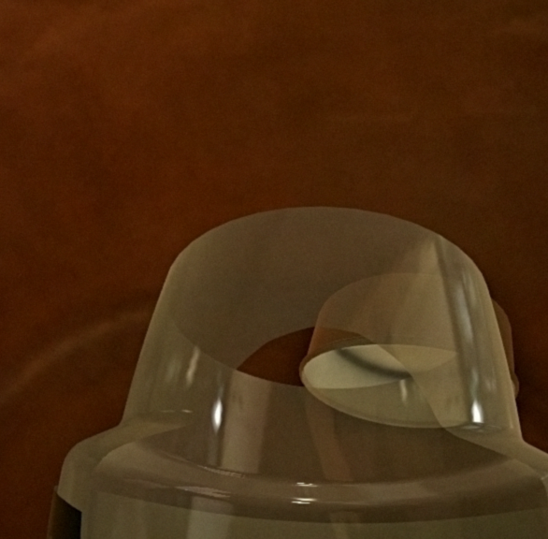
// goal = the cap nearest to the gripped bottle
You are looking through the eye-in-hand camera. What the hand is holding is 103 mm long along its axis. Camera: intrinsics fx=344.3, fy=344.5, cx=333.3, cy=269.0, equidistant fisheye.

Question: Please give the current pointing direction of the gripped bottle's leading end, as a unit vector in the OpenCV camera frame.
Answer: [0.02, -0.77, 0.64]

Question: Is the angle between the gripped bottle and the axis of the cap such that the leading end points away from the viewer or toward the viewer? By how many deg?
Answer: 2° toward

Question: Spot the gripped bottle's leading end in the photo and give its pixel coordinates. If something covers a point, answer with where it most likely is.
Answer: (325, 333)

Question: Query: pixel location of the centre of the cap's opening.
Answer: (407, 395)

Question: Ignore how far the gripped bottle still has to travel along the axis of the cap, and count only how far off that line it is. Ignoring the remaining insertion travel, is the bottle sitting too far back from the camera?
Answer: No.

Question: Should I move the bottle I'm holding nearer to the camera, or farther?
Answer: I should move it farther.

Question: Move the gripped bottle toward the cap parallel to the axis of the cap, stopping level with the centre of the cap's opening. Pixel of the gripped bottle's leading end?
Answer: (334, 299)

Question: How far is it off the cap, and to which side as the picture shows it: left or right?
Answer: 13 mm to the left

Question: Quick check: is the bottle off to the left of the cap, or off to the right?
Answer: It's off to the left.

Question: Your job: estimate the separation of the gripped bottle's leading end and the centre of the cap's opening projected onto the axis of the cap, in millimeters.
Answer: 5

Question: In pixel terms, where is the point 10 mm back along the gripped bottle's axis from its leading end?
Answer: (321, 421)

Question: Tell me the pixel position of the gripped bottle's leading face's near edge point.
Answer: (310, 206)

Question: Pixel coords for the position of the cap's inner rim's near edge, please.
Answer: (428, 344)

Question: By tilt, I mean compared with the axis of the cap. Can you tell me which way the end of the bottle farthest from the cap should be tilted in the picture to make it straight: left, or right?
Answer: Left

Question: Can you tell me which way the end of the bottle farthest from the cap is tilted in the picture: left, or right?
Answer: Right
